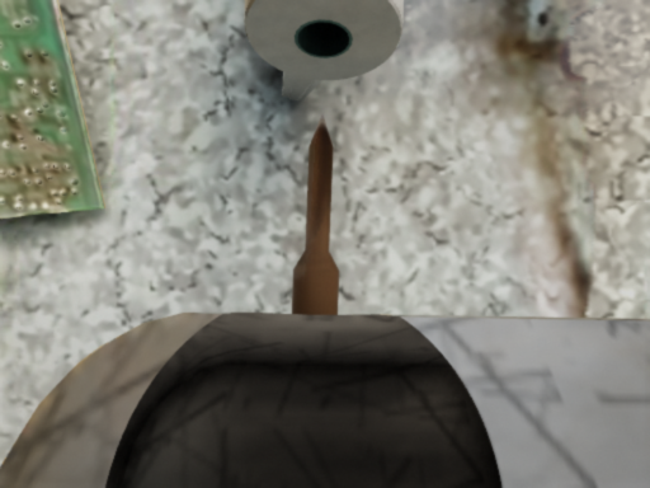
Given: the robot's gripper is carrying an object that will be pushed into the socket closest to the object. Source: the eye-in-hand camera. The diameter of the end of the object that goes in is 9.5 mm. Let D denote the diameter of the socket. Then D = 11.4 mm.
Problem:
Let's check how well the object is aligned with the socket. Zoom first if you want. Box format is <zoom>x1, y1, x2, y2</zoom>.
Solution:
<zoom>150, 0, 530, 380</zoom>
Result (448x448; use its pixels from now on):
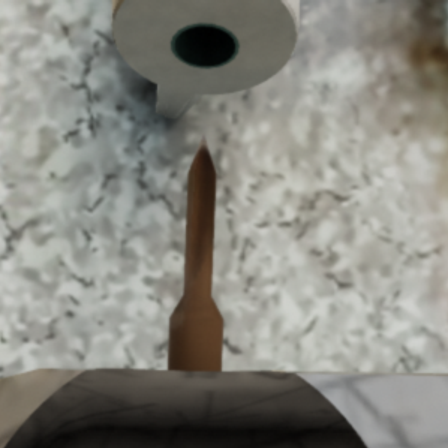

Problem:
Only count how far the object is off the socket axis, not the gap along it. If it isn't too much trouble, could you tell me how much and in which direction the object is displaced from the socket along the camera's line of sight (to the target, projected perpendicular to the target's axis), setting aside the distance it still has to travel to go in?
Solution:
6.0 mm toward the camera

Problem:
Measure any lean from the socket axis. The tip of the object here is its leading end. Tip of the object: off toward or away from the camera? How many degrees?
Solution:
Toward, 1.9°

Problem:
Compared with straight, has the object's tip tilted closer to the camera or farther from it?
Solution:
Closer to the camera.

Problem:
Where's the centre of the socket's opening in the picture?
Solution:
(204, 47)

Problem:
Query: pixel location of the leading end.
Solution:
(203, 132)

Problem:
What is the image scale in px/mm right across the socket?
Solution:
5.3

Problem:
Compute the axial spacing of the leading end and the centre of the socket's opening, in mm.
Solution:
18.5 mm

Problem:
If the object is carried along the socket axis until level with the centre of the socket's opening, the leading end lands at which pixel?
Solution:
(206, 25)

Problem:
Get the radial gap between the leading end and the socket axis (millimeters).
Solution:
6.0 mm
